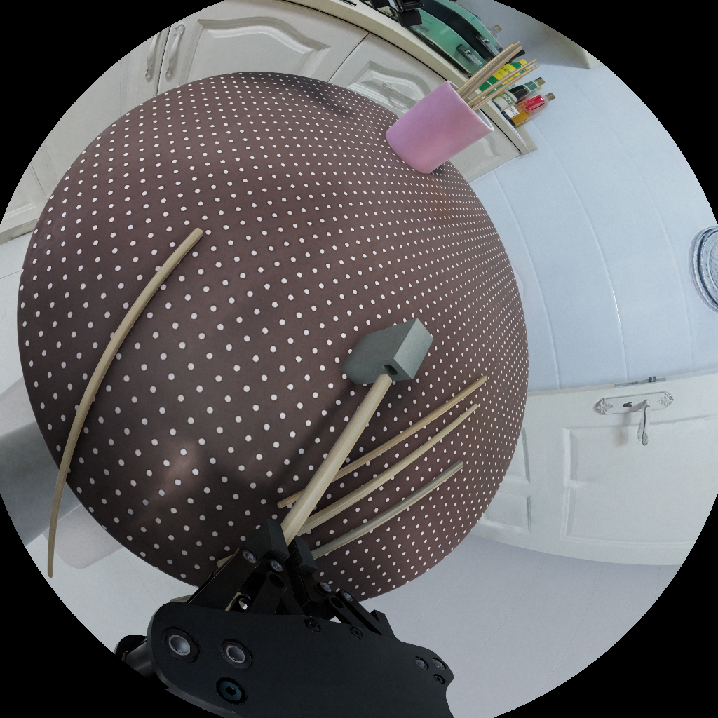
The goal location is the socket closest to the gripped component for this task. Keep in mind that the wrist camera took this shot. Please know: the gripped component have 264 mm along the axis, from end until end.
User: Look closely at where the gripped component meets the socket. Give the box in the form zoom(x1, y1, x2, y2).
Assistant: zoom(330, 320, 430, 420)
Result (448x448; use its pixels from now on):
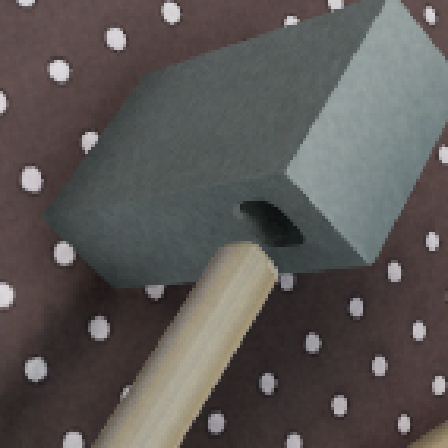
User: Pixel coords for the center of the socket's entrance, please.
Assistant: (267,224)
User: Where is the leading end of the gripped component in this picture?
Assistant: (253,256)
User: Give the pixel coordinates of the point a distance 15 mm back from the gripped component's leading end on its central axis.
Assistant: (192,354)
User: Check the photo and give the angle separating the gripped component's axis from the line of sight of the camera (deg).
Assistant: 56
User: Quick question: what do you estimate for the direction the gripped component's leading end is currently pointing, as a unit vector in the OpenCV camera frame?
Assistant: [0.49, -0.67, 0.56]
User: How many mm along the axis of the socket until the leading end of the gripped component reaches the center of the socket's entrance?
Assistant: 6 mm
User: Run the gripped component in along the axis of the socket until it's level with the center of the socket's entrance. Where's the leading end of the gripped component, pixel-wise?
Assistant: (277,214)
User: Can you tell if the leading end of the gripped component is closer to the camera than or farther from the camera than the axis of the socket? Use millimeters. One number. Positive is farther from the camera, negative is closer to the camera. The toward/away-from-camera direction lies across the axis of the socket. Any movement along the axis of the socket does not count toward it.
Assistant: -3
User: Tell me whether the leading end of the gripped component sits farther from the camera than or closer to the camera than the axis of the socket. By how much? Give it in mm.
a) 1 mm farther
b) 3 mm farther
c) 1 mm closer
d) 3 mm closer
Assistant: d
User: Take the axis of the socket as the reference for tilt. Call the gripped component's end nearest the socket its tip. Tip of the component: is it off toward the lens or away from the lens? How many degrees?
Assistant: Away from the lens, 7°
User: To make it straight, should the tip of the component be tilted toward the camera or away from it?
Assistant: The tip should be tilted 7° toward the camera.
